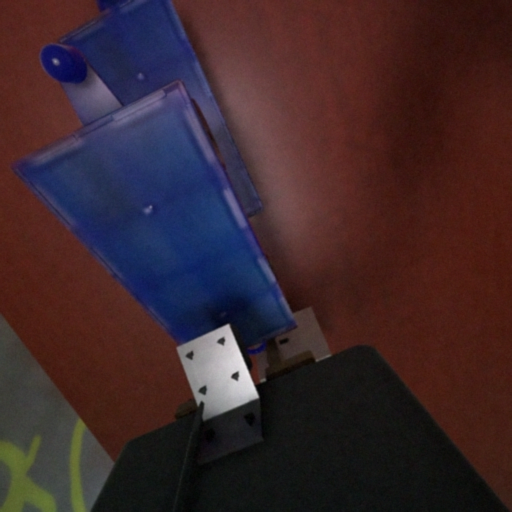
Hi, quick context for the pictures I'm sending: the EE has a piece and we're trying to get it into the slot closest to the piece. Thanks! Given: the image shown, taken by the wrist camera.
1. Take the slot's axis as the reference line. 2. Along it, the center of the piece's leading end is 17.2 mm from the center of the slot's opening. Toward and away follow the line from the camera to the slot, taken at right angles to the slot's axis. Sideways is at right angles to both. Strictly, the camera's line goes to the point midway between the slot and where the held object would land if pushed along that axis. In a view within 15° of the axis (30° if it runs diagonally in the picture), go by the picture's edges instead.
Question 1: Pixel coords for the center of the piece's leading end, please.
[258, 352]
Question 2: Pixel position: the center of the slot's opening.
[275, 344]
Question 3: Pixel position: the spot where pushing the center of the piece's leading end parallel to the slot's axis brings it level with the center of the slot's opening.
[266, 363]
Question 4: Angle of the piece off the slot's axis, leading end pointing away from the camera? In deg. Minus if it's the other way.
-1.6
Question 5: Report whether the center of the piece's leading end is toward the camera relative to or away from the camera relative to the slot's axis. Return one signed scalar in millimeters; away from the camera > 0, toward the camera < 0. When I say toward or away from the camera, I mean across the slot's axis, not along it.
-9.8
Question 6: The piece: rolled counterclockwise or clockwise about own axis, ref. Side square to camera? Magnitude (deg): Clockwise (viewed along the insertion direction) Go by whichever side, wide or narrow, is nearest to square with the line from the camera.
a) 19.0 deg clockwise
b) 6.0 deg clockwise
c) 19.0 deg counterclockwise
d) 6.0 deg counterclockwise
a
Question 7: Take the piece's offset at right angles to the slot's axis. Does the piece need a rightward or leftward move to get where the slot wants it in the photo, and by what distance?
Rightward, 14.6 mm
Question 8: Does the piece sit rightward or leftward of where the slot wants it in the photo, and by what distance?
Leftward, 14.6 mm
